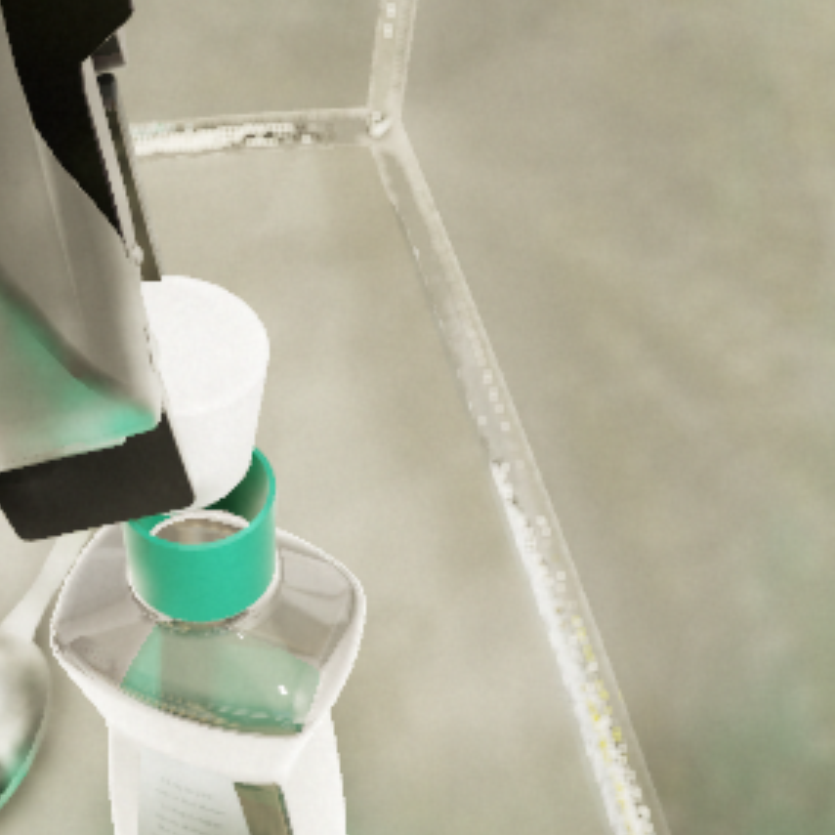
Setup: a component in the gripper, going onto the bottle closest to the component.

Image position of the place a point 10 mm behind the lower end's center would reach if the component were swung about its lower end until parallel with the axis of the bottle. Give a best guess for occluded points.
[154, 384]
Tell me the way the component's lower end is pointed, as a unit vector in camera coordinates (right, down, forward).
[-0.24, 0.53, 0.82]
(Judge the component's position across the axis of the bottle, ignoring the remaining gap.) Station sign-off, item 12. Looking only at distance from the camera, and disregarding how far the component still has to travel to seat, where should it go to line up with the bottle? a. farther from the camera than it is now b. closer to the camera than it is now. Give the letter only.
b
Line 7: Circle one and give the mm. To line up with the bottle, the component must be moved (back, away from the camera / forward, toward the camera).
Forward, toward the camera, 4.9 mm
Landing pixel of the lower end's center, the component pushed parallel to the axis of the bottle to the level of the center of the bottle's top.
[162, 461]
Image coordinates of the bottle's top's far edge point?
[190, 428]
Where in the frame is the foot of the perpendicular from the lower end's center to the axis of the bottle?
[194, 467]
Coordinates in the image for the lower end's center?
[160, 441]
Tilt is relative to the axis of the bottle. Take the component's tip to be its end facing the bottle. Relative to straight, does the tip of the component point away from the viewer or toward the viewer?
away
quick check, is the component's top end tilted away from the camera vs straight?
no
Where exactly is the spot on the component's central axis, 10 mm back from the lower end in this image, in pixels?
[165, 386]
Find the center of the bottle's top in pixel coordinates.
[196, 486]
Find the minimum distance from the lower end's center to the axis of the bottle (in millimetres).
6.3
